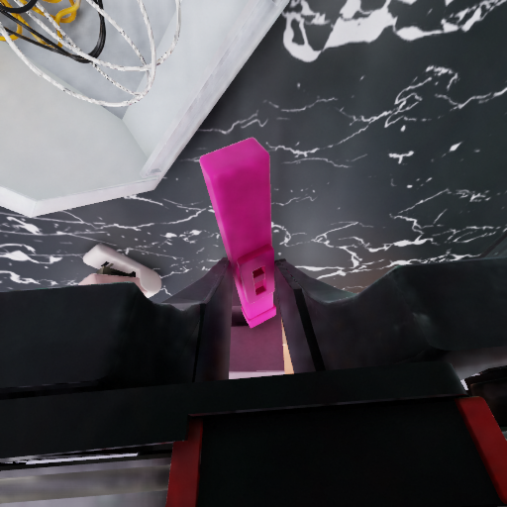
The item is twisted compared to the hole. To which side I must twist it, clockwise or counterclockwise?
Clockwise
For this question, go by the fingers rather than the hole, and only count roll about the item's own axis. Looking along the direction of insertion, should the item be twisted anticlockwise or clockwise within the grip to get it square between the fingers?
clockwise
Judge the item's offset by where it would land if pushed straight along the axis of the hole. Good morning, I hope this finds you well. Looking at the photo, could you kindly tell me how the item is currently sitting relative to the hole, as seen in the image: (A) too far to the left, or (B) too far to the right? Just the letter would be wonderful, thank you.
B
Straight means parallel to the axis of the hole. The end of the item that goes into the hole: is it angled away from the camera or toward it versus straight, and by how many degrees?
Away from the camera, 6°
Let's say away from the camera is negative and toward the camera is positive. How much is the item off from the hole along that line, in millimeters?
+7.6 mm
